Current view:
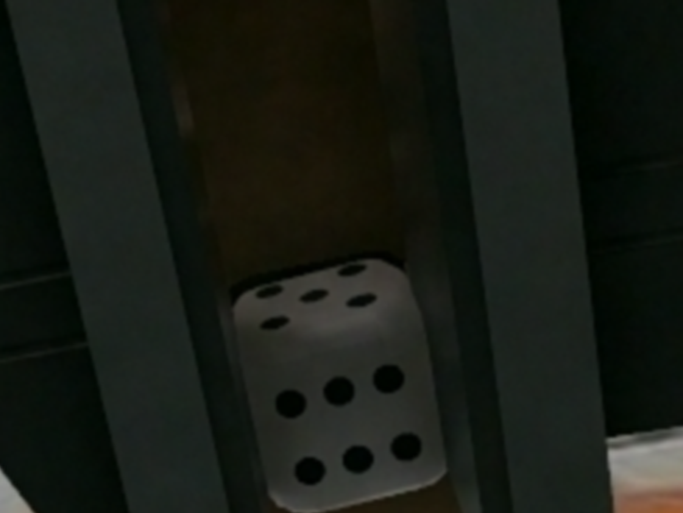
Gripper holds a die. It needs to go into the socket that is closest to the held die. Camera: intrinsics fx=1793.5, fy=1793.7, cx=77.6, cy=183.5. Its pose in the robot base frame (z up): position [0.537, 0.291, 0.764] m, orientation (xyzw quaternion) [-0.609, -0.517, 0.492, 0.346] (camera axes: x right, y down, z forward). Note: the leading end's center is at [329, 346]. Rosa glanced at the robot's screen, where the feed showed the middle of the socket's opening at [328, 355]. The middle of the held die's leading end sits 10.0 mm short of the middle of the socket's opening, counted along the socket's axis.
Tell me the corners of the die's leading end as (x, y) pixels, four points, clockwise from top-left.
[221, 288], [393, 243], [435, 403], [266, 445]
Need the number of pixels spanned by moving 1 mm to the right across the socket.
14.0
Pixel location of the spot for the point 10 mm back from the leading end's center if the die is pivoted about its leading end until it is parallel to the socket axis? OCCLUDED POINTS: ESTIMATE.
[348, 409]
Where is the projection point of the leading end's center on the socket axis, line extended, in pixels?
[345, 413]
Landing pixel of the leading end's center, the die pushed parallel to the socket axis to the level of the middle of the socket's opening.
[312, 293]
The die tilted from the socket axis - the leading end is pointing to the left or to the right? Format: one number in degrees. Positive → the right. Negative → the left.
1
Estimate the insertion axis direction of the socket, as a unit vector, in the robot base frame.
[-1.00, 0.00, 0.00]
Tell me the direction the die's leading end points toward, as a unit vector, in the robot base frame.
[-1.00, 0.02, 0.00]
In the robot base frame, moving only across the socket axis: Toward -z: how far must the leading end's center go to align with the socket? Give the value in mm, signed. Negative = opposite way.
4.9
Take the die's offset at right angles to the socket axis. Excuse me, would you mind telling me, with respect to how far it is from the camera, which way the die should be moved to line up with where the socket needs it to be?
Farther from the camera
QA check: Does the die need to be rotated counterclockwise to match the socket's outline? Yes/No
No
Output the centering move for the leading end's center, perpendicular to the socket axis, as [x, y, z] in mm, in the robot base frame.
[0.0, 0.1, -4.9]
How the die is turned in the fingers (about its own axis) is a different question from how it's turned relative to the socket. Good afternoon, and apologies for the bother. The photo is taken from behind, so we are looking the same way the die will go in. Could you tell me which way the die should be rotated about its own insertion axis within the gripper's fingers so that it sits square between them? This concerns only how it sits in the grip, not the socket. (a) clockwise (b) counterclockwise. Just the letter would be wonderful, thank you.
a
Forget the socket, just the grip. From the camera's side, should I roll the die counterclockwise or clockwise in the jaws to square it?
clockwise
